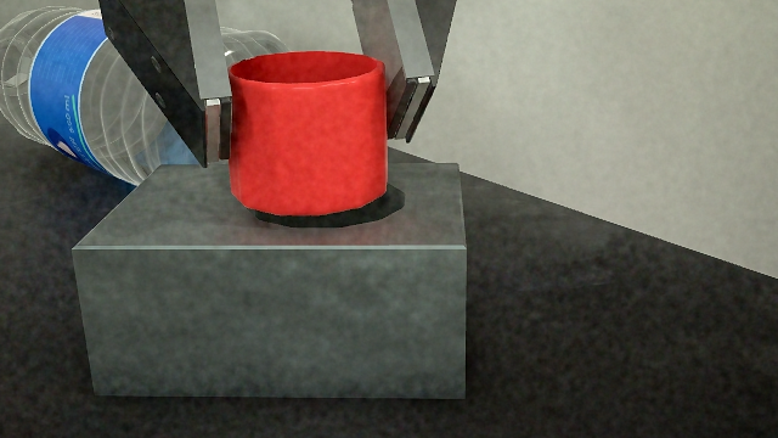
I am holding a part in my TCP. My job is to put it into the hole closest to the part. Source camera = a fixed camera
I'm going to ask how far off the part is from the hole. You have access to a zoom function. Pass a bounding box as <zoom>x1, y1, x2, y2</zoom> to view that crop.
<zoom>130, 0, 520, 390</zoom>
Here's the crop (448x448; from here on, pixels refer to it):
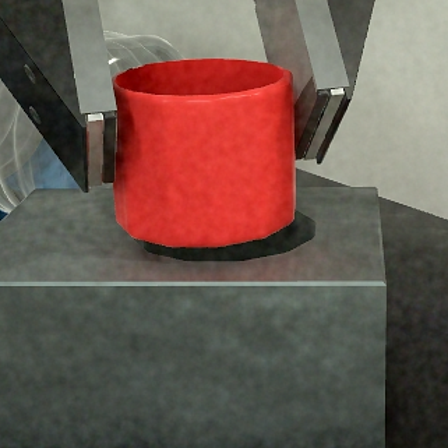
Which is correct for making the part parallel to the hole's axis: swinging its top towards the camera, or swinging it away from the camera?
away
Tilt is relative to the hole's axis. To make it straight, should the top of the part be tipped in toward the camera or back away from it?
It should be tipped 3 degrees back away from the camera.
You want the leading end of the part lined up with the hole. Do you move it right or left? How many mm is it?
3.6 mm right
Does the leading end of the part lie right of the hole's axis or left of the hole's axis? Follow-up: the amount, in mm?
3.6 mm left
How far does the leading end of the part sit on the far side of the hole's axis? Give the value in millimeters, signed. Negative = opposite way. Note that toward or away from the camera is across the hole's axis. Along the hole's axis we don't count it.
-1.0
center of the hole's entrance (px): (226,229)
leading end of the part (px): (207,217)
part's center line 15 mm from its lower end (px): (203,145)
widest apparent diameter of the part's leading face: 180 px
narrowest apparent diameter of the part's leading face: 64 px
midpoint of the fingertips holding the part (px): (212,139)
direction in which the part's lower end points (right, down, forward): [0.02, 0.92, 0.39]
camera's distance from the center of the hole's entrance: 20.1 cm
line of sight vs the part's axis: 69°
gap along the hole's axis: 3.2 mm
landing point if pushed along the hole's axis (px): (208,232)
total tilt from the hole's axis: 3°
